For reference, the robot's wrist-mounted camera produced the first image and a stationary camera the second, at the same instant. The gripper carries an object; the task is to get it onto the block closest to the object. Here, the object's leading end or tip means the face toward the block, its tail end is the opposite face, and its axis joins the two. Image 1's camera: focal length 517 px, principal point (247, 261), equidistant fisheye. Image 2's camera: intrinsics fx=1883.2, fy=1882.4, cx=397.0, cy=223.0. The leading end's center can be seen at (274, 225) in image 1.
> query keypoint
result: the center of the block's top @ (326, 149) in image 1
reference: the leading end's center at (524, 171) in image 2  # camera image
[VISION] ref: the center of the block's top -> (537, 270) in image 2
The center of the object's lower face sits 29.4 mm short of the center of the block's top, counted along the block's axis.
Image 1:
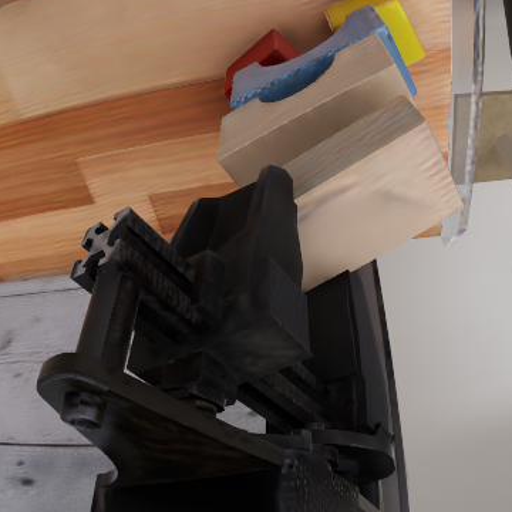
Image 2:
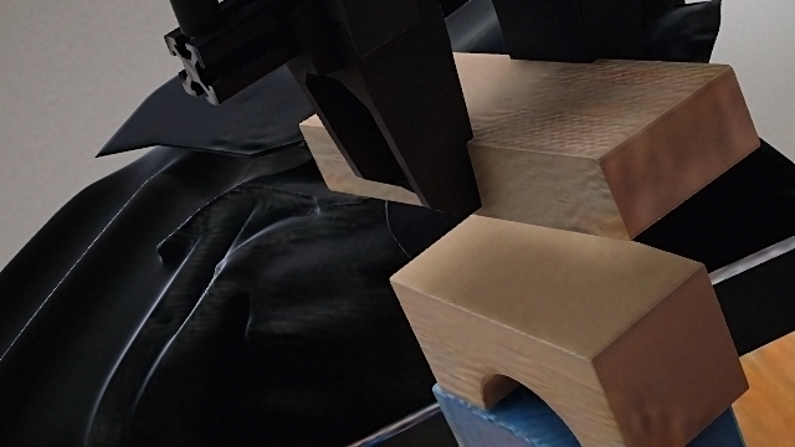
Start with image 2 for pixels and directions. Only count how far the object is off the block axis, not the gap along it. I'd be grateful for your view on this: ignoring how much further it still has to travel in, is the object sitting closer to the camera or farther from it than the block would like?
closer

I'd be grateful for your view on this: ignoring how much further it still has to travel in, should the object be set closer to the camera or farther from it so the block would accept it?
farther

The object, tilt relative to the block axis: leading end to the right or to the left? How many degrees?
0 deg

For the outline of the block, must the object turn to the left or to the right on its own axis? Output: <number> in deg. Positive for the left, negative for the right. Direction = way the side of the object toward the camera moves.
0

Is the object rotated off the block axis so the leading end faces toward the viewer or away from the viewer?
toward
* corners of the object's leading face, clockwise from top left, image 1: (110, 276), (403, 92), (442, 174), (176, 327)
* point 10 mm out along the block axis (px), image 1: (330, 167)
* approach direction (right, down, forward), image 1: [0.02, -0.69, 0.72]
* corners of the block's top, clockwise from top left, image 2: (384, 278), (493, 193), (708, 261), (590, 361)
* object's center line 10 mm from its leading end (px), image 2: (503, 120)
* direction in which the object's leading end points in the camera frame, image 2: [0.39, 0.86, 0.34]
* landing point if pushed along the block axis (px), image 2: (579, 305)
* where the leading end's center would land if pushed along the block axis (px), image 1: (272, 164)

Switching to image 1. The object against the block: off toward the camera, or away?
away

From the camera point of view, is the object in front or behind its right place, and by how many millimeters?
Behind, 2.9 mm
